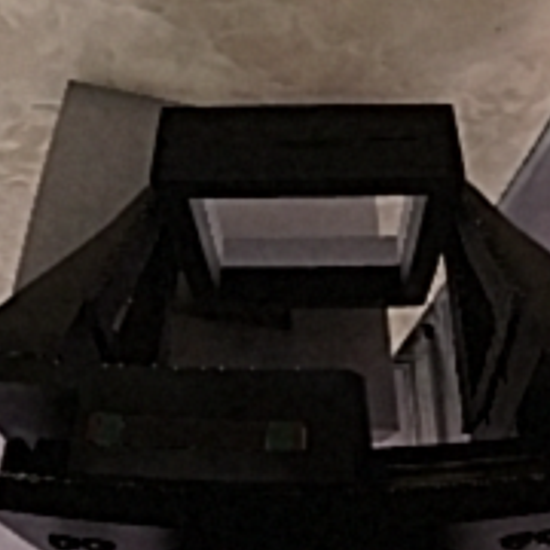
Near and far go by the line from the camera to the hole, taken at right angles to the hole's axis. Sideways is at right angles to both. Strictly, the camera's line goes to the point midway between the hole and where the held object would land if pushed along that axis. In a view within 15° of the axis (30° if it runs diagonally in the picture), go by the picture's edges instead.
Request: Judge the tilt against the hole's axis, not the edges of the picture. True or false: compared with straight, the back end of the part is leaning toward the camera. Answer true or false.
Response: true
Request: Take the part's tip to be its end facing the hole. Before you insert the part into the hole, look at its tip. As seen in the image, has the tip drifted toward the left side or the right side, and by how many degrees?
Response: The right side, 16.8 degrees
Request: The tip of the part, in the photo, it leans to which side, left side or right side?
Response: right
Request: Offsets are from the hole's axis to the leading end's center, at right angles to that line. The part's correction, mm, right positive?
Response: -30.3 mm
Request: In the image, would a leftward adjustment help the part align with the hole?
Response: Yes
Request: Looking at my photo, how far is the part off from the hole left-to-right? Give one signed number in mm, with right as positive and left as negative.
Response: +30.3 mm
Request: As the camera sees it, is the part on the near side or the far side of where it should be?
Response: the far side
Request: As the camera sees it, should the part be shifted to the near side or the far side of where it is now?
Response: the near side
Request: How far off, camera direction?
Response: 13.4 mm too far from the camera.
